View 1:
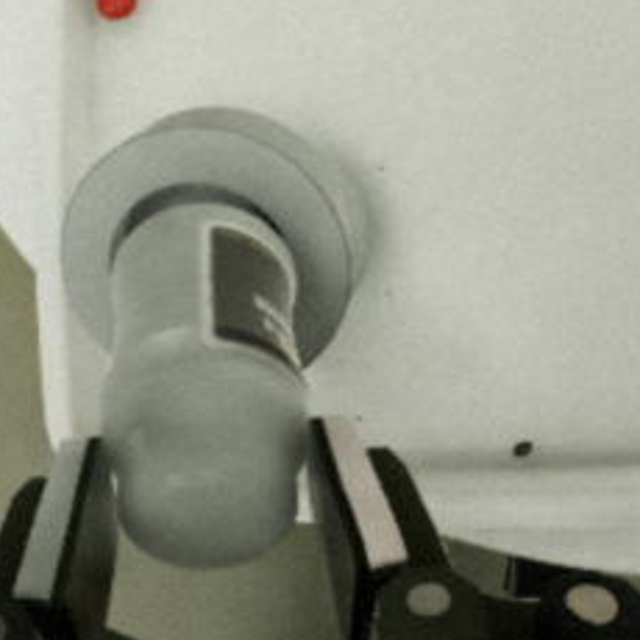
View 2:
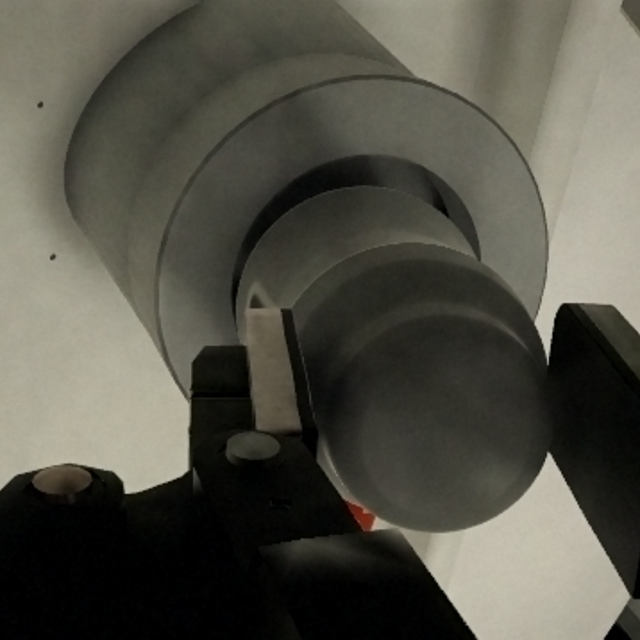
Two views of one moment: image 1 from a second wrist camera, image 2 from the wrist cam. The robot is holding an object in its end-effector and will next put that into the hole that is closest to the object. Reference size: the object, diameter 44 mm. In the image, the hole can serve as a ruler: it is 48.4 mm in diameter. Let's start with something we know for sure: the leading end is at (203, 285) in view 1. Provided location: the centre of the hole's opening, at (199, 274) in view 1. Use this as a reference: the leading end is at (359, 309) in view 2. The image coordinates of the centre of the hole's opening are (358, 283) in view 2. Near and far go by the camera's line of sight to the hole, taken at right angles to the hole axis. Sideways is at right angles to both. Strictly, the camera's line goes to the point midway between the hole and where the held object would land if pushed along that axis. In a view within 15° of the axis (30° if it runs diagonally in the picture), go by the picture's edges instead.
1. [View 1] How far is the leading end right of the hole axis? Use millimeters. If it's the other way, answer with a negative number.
2.0
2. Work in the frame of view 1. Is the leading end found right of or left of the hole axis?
Right
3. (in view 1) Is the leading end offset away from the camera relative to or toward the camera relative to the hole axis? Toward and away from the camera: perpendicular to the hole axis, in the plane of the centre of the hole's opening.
Toward
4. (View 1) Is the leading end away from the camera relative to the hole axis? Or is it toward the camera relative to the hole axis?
Toward
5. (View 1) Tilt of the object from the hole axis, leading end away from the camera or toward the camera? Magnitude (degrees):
1° toward
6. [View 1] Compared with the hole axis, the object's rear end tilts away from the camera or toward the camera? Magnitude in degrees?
1° away
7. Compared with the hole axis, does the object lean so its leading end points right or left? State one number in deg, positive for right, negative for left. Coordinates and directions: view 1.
-13
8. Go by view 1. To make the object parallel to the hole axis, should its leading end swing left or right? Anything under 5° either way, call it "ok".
Right
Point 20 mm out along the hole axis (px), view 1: (180, 311)
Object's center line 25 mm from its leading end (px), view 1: (204, 349)
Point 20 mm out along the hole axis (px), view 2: (399, 320)
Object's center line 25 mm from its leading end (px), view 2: (383, 343)
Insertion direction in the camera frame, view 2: [-0.23, -0.33, 0.91]
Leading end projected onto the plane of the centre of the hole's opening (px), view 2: (342, 292)
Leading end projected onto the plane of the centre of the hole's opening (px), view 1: (210, 269)
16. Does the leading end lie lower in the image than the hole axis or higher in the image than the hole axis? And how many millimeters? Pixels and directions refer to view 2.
1.5 mm lower
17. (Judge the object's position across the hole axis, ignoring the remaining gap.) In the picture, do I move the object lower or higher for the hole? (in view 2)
Move it higher in the picture.
